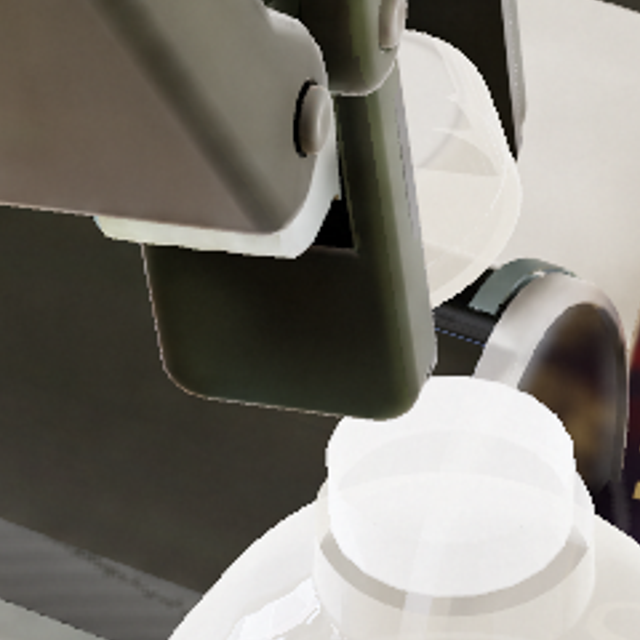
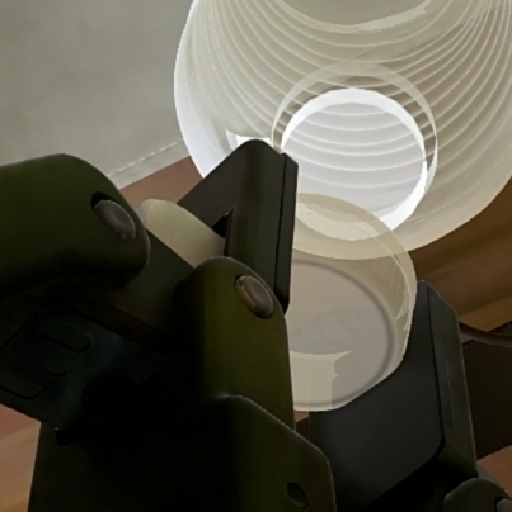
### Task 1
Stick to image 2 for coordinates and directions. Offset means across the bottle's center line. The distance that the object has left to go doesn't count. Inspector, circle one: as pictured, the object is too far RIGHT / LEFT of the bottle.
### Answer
Left

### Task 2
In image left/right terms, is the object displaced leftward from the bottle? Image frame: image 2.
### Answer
Yes

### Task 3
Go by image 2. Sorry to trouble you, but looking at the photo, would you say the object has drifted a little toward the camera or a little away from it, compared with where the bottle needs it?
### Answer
away

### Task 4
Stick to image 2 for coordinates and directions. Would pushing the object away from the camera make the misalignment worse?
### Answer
Yes

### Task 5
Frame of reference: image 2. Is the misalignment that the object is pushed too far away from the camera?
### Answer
Yes

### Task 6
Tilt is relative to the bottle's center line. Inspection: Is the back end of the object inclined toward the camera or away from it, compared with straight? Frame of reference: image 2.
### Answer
The back end is inclined 12° away from the camera.

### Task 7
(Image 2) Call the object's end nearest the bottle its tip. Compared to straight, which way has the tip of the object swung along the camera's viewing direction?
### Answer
Toward the camera

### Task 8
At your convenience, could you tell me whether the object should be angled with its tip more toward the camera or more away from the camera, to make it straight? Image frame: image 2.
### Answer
Away

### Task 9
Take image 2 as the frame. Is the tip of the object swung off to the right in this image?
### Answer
Yes.

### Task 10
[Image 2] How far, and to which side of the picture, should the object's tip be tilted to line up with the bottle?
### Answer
5° to the left

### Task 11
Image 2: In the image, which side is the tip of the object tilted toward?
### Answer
Right
